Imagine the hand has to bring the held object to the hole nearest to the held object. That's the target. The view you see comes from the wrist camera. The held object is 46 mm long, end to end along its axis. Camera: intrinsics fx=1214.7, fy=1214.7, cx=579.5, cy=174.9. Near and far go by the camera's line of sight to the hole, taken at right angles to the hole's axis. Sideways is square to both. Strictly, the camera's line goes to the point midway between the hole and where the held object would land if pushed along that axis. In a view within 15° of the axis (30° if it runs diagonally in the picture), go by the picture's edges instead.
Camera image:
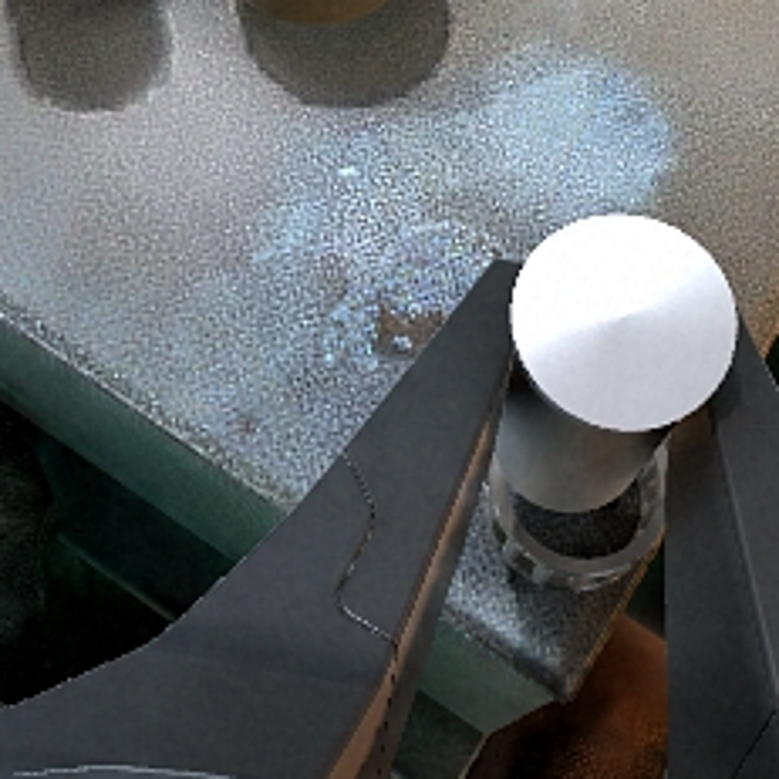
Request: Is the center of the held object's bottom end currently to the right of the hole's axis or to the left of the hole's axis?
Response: left
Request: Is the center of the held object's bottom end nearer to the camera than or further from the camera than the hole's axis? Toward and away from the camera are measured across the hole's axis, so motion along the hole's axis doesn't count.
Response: further
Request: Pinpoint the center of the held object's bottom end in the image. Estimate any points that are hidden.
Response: (569, 434)
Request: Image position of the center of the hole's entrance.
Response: (584, 479)
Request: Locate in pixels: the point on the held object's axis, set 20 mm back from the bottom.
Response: (589, 391)
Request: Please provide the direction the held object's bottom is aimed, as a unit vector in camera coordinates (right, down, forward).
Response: [-0.12, 0.44, 0.89]
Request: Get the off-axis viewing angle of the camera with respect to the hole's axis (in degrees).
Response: 15
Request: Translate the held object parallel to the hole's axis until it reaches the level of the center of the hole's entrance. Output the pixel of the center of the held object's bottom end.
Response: (562, 447)
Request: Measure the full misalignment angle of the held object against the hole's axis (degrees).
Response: 1
